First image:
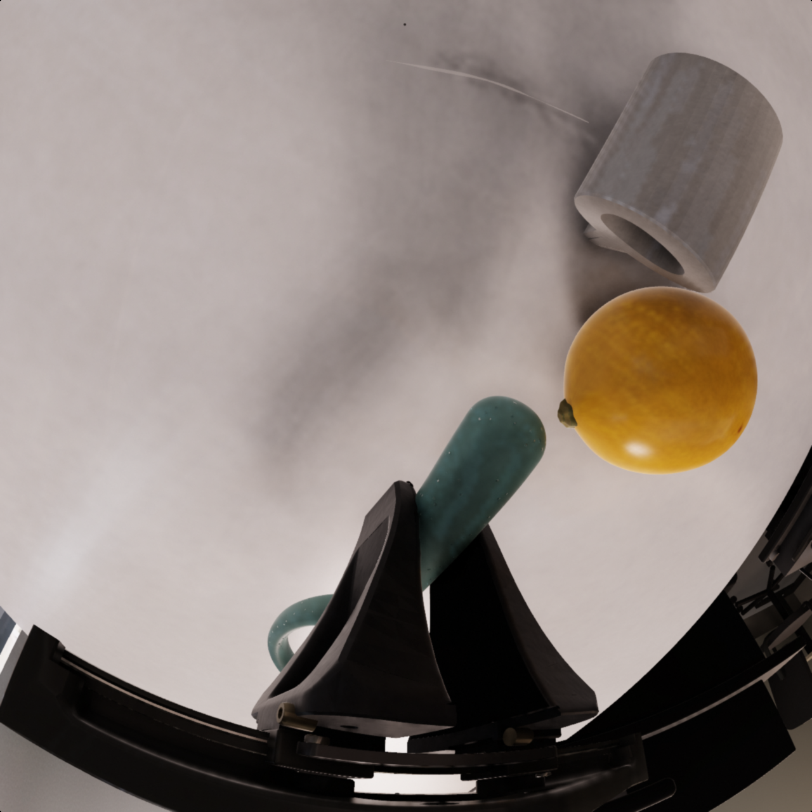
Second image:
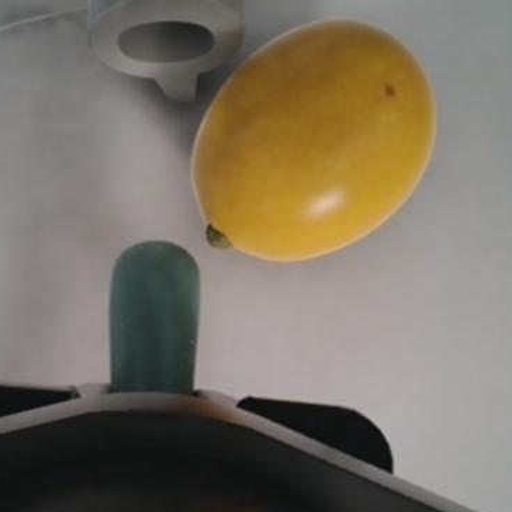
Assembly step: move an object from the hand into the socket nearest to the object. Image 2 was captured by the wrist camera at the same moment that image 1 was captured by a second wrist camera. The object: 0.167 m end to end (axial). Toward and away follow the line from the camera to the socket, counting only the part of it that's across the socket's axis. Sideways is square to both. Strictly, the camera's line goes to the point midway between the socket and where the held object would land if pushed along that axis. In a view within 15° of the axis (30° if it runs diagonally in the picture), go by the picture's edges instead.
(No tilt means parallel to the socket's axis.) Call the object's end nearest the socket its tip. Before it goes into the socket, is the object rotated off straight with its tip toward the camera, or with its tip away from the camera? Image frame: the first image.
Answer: It's rotated with its tip away from the camera.
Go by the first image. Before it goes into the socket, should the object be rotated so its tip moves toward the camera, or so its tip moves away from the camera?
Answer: It should be rotated so its tip moves toward the camera.
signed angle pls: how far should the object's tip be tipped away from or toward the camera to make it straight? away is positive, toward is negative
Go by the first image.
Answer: -5°
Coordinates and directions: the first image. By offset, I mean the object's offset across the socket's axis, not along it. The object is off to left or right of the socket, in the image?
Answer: Left
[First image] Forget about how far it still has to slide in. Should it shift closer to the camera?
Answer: Yes
